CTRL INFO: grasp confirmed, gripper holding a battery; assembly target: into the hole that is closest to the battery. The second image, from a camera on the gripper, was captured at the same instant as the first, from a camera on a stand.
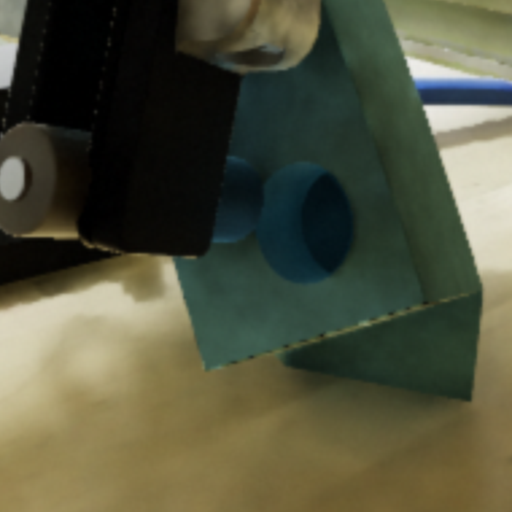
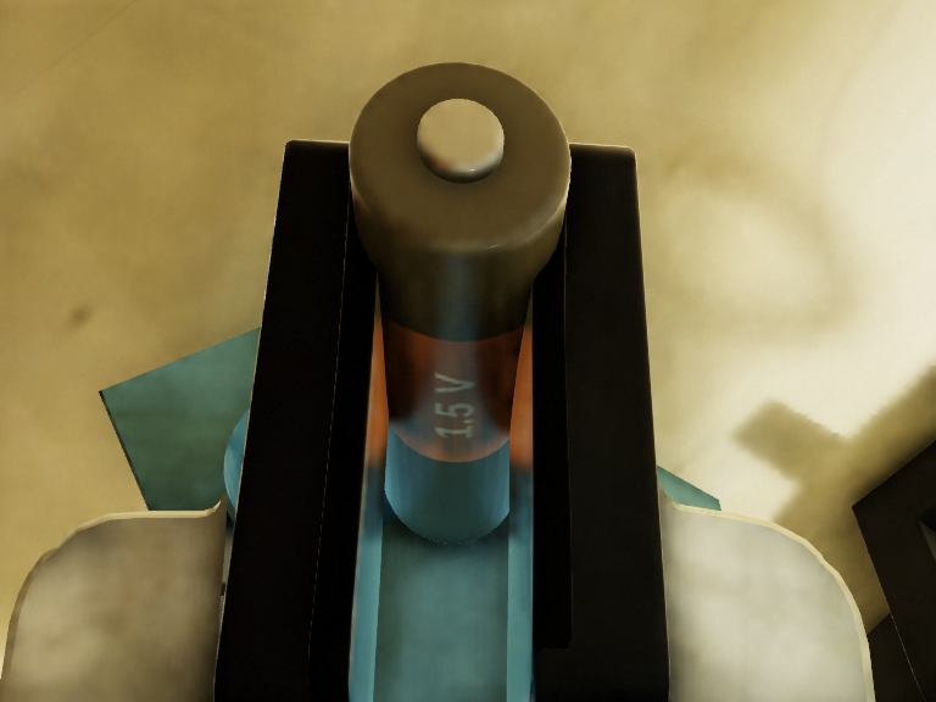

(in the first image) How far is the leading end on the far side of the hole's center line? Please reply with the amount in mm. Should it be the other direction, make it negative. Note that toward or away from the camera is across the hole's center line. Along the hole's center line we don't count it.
13
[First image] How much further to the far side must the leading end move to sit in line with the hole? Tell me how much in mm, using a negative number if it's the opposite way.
-13
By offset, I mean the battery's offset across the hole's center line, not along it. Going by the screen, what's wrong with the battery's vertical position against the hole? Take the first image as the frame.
It's high
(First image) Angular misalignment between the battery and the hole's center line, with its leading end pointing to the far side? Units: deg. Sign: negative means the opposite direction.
1
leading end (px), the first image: x=233, y=200
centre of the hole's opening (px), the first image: x=302, y=223
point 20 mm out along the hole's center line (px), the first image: x=232, y=225
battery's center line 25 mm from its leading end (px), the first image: x=138, y=184
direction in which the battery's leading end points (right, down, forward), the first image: [0.61, -0.04, 0.79]
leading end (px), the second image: x=450, y=478
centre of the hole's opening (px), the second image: x=316, y=463
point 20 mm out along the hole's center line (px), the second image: x=300, y=352
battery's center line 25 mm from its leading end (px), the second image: x=461, y=361
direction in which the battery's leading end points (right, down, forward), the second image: [-0.05, 0.47, 0.88]
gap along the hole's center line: 1 mm
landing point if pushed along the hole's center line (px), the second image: x=449, y=480
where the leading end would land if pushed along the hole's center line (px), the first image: x=235, y=200
